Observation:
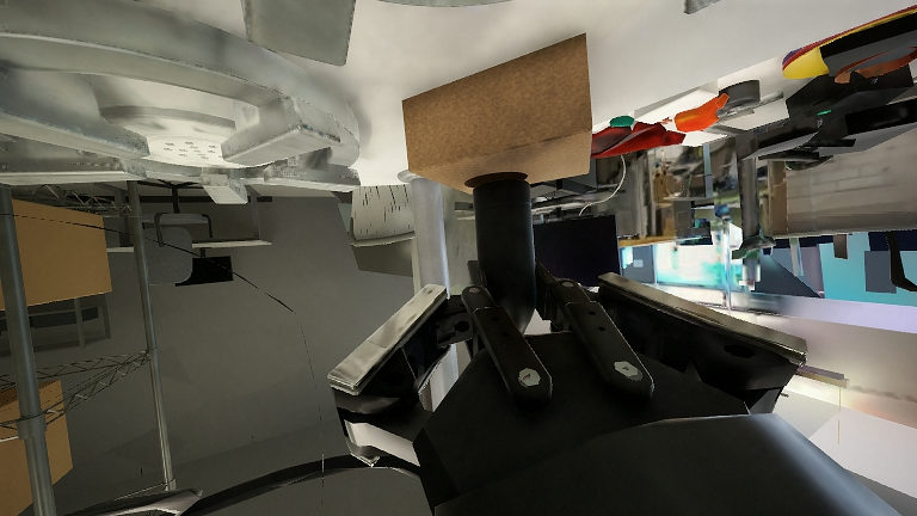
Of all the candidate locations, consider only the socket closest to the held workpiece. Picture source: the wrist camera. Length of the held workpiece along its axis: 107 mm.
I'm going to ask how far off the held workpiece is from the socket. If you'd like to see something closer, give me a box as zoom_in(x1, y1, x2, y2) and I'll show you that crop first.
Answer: zoom_in(380, 90, 600, 310)
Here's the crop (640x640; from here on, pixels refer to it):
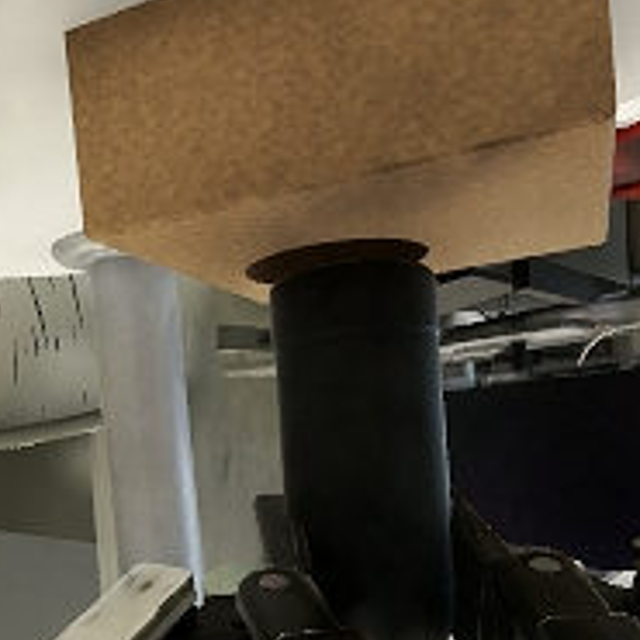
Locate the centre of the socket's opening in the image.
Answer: (335, 264)
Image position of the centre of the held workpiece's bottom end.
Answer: (350, 278)
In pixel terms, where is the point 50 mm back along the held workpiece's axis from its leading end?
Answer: (368, 537)
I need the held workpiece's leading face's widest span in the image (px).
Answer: 166 px
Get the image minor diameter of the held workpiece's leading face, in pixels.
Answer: 38 px
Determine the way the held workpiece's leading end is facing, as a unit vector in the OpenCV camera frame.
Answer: [-0.07, -1.00, -0.02]
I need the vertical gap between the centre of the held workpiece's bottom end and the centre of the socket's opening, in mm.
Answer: 2 mm
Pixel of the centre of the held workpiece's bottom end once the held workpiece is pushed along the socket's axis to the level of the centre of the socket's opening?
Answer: (349, 266)
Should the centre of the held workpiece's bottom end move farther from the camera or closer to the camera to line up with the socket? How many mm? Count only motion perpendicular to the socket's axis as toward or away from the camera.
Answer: Hard to tell from this view: probably between 9 mm closer and 3 mm farther. I'd look again from closer, or from another side.
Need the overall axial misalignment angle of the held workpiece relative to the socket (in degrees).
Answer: 2°
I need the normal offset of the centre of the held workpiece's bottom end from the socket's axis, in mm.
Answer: 5 mm
